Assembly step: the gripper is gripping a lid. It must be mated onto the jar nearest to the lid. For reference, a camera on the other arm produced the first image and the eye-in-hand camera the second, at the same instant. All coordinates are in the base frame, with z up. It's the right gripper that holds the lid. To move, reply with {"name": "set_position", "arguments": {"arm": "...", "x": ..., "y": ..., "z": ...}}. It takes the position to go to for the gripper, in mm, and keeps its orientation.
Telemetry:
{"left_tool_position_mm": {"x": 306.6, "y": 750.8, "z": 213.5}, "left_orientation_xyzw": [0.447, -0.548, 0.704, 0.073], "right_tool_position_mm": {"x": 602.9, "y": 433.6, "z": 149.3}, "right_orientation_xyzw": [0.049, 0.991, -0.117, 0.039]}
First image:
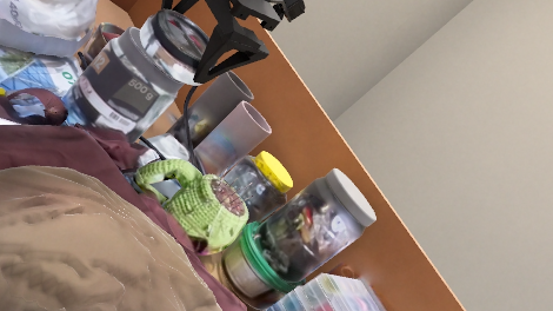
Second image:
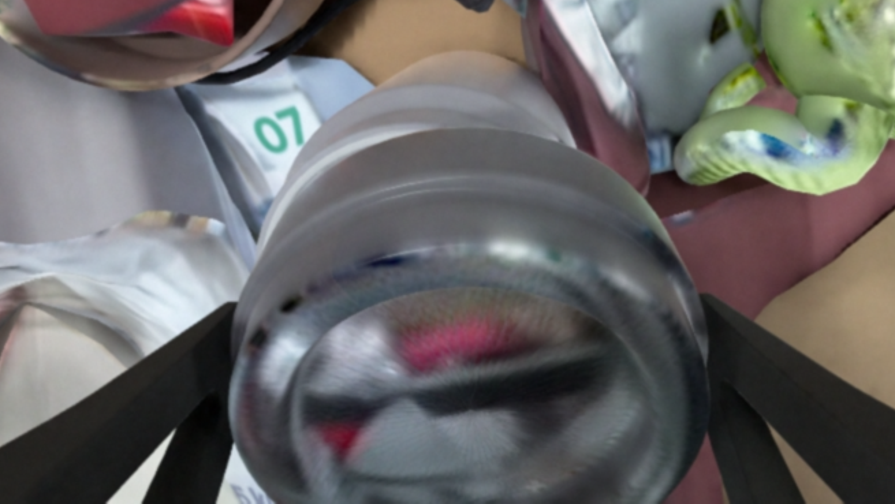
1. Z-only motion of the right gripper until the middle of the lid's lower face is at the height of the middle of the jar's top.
{"name": "set_position", "arguments": {"arm": "right", "x": 602.9, "y": 433.6, "z": 135.9}}
